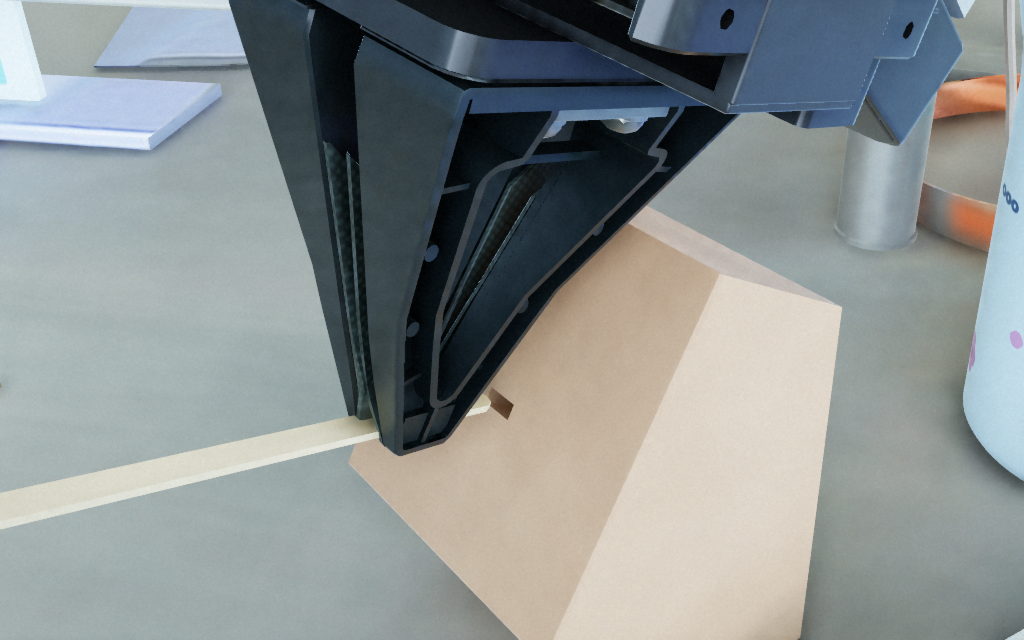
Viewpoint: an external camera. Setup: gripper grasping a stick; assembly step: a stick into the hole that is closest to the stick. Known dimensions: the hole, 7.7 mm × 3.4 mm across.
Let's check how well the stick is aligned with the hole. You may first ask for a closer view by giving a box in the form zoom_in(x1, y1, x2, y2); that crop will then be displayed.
zoom_in(450, 340, 550, 440)
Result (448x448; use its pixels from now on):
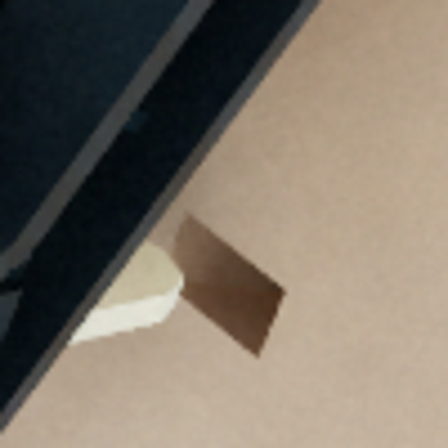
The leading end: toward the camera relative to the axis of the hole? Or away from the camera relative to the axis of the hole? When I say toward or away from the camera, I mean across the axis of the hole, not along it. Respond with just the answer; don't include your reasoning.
Toward
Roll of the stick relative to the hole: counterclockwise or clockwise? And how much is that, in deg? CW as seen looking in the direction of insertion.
Clockwise, 4°
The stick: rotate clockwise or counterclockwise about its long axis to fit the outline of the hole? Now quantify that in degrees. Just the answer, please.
Counterclockwise, 4°
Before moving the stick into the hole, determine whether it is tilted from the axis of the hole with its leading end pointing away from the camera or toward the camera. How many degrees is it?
Away, 5°
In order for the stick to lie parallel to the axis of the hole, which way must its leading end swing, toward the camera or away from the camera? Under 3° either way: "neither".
Toward
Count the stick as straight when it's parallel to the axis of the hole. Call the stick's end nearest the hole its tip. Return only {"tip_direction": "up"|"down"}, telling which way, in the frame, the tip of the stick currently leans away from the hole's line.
{"tip_direction": "up"}
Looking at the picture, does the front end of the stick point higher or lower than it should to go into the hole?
higher
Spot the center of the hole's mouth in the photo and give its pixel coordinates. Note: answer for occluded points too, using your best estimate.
(221, 284)
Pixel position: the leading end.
(159, 264)
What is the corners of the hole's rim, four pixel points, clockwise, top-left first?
(186, 211), (286, 290), (257, 359), (158, 278)
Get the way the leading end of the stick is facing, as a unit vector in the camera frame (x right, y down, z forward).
[0.67, -0.11, 0.73]
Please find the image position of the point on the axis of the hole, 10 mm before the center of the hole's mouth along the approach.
(51, 263)
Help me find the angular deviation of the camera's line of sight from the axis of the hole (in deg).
47°
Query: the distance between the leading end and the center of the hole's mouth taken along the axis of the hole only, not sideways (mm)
5.6 mm
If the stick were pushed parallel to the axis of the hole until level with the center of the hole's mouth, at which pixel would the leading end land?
(253, 275)
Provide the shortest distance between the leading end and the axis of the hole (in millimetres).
2.0 mm
